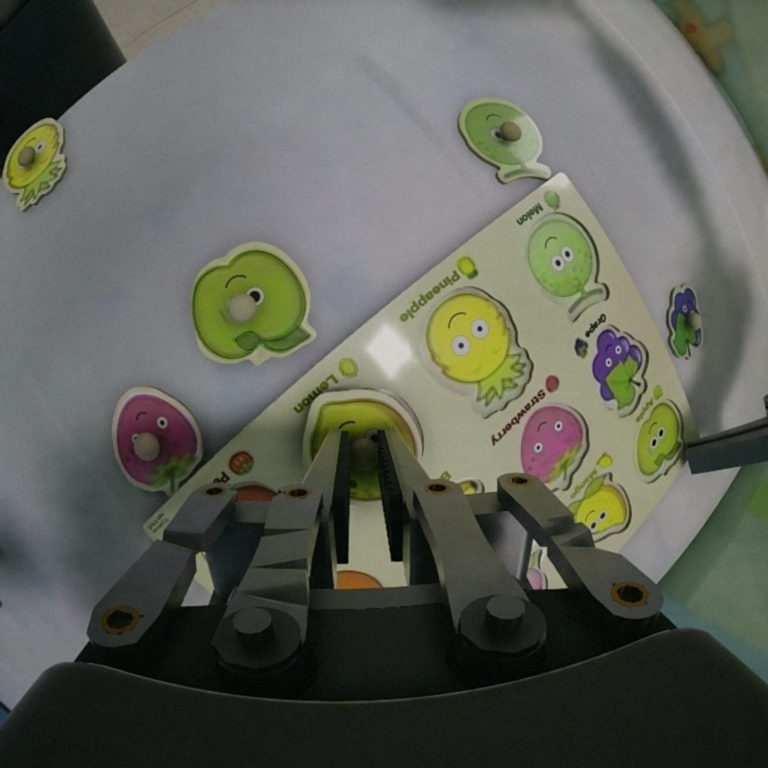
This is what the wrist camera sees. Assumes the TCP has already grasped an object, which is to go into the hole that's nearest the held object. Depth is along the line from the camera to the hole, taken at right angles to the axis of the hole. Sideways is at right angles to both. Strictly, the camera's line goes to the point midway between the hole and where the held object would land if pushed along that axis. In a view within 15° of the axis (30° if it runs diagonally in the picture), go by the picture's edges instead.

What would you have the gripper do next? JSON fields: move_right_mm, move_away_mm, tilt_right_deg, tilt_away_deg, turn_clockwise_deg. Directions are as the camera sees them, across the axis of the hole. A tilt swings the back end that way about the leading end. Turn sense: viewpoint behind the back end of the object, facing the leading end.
{"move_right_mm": 3.6, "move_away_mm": 4.3, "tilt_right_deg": 6, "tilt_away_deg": 2, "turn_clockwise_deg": 0}
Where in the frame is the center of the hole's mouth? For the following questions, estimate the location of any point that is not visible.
x=370, y=445
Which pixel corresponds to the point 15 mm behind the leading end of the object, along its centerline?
x=363, y=459
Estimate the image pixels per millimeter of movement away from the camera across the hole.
2.1
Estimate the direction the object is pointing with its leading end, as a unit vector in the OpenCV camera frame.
[-0.08, -0.11, 0.99]
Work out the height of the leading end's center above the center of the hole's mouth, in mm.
12.5 mm
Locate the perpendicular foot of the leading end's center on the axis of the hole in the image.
x=374, y=452
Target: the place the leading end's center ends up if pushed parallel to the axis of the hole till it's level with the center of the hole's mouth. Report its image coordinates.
x=359, y=441
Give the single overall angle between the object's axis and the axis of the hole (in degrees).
7°
